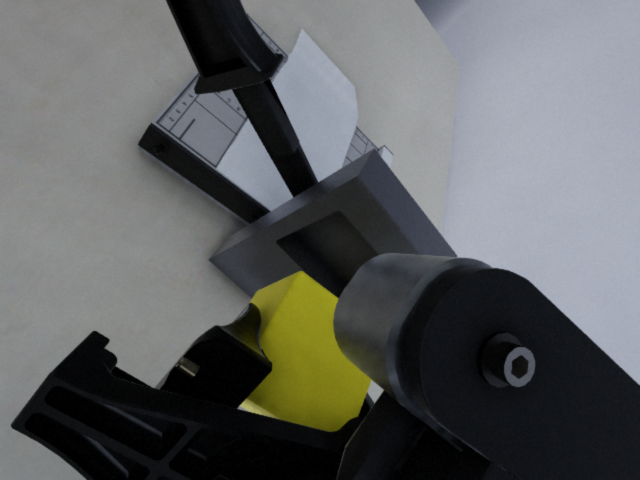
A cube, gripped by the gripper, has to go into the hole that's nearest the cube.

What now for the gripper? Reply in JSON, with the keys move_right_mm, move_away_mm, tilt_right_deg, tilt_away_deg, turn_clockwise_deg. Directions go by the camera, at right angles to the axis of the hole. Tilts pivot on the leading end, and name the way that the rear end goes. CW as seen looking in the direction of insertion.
{"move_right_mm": -3.6, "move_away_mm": -4.6, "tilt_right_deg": 0, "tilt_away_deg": -8, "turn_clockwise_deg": 8}
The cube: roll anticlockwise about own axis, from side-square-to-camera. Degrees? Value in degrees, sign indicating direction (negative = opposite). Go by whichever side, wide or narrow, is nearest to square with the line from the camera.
-22.5
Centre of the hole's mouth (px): (336, 261)
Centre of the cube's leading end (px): (317, 310)
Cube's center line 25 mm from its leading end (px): (298, 349)
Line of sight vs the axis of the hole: 52.8 degrees
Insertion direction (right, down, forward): [0.40, -0.67, 0.63]
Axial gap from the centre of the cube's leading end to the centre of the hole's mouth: 34 mm
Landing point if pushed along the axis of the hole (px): (339, 268)
